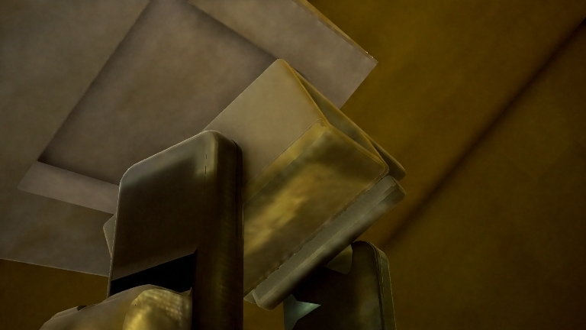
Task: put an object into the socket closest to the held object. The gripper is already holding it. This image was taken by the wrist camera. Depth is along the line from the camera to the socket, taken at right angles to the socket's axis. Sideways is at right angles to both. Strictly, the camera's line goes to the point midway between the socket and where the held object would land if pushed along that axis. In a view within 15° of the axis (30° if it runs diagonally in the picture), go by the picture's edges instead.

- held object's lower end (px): (262, 191)
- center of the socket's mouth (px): (176, 129)
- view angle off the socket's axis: 45°
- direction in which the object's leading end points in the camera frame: [-0.38, -0.63, 0.67]
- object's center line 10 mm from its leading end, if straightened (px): (289, 226)
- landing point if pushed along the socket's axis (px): (218, 135)
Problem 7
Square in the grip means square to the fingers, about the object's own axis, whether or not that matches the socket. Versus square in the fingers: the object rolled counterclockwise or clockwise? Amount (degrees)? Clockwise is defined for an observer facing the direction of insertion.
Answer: counterclockwise, 1°
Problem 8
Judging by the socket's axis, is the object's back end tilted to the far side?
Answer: no
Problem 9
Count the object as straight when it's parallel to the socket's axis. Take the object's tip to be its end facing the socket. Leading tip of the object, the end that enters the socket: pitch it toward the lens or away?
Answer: Toward the lens
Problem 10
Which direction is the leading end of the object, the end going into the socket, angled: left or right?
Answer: right
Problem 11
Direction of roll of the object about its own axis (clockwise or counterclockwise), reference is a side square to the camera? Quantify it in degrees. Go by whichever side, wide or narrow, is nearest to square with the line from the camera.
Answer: counterclockwise, 21°
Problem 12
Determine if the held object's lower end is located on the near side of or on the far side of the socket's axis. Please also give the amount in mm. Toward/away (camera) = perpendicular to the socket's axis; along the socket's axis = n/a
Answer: far side, 8.5 mm
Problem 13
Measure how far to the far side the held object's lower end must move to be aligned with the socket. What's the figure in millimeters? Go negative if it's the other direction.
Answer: -8.5
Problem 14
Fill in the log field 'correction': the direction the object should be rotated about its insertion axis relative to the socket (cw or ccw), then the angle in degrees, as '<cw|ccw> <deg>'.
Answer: ccw 6
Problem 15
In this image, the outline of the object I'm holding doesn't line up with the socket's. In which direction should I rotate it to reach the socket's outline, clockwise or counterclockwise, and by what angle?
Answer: Counterclockwise, 6°.
